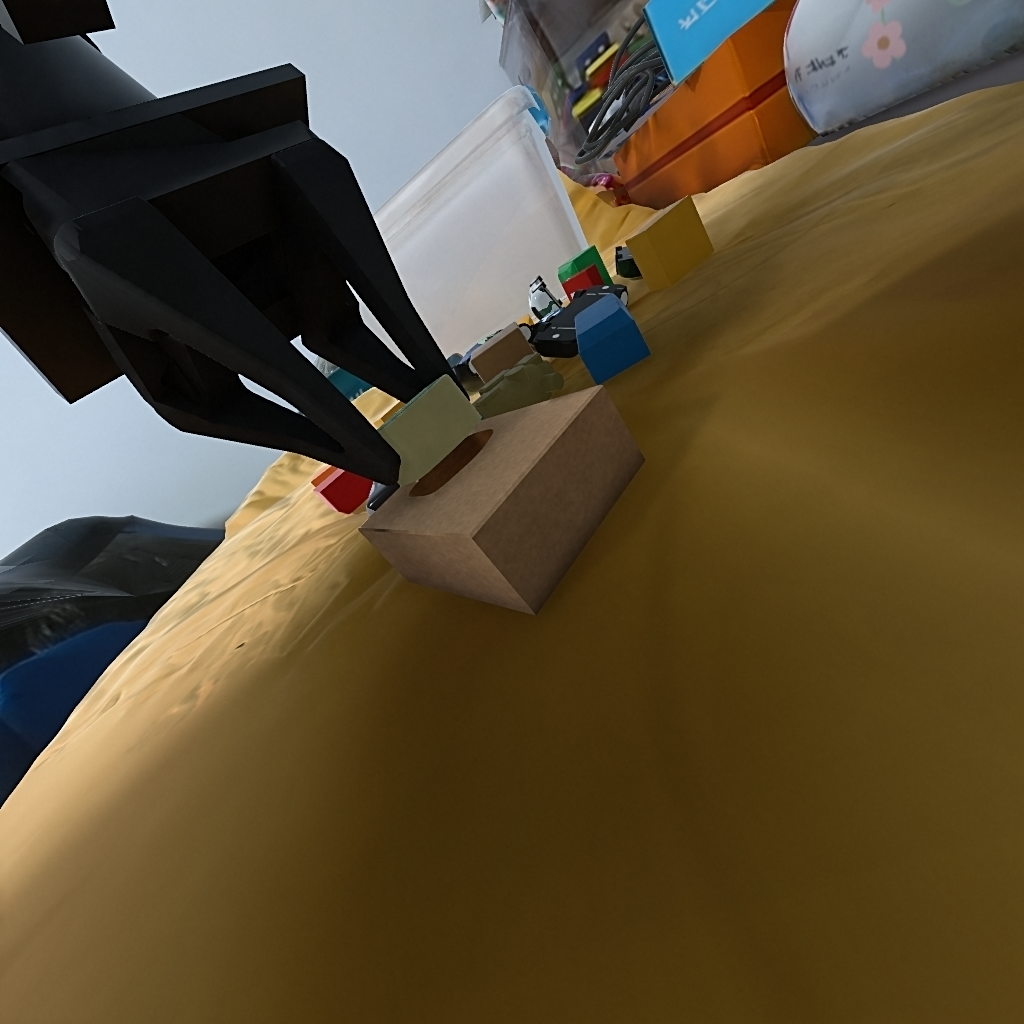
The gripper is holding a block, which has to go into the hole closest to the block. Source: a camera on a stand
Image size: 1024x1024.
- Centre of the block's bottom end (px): [441, 450]
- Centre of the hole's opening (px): [451, 462]
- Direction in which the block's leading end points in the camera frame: [0.60, 0.72, 0.34]
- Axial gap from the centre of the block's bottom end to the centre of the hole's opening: 4.8 mm
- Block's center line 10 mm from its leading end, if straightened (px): [420, 423]
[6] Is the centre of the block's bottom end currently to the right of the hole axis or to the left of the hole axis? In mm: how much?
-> Left, 0.2 mm
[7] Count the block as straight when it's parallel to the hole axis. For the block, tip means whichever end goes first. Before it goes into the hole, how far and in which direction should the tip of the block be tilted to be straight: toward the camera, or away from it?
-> 5° away from the camera
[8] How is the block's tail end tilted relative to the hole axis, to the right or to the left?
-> Left
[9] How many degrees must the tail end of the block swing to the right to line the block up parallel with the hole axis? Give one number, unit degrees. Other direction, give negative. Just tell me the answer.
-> 2
